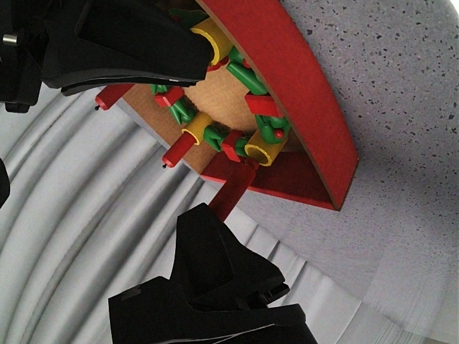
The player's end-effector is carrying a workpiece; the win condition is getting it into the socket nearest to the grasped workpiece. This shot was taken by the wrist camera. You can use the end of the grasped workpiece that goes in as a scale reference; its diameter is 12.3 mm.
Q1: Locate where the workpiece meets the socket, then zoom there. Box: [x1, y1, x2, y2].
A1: [190, 130, 290, 230]
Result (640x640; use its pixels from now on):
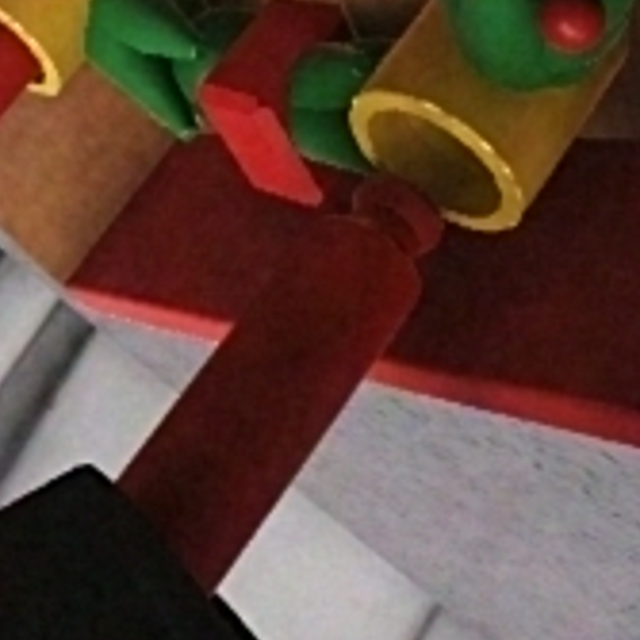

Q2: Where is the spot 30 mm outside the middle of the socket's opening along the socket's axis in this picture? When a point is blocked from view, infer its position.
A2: x=288, y=365

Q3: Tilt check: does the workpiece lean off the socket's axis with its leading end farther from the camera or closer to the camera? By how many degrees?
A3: 8° farther

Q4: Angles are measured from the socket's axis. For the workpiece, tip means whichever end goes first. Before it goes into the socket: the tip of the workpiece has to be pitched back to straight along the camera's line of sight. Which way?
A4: Toward the lens

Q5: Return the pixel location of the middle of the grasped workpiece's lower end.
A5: x=405, y=204

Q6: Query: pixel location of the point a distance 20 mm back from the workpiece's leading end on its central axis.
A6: x=320, y=322

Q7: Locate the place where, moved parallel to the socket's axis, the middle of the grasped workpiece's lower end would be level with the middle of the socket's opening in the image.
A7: x=410, y=197

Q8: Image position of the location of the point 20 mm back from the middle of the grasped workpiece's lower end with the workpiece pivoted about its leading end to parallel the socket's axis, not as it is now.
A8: x=315, y=329

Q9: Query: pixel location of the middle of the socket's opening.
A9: x=433, y=164

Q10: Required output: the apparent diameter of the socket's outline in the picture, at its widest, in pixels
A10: 158

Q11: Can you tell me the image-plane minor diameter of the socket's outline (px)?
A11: 69

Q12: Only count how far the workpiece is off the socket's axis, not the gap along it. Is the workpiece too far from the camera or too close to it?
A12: Too far from the camera, by 12 mm.

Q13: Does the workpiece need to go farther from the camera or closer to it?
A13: Closer to the camera, by 12 mm.

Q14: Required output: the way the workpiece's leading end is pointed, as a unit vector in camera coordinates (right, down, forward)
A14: [0.55, -0.71, 0.43]

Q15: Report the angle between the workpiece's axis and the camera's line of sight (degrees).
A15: 58

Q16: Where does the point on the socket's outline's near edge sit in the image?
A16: x=454, y=134

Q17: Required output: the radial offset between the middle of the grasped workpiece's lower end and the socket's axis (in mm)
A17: 12
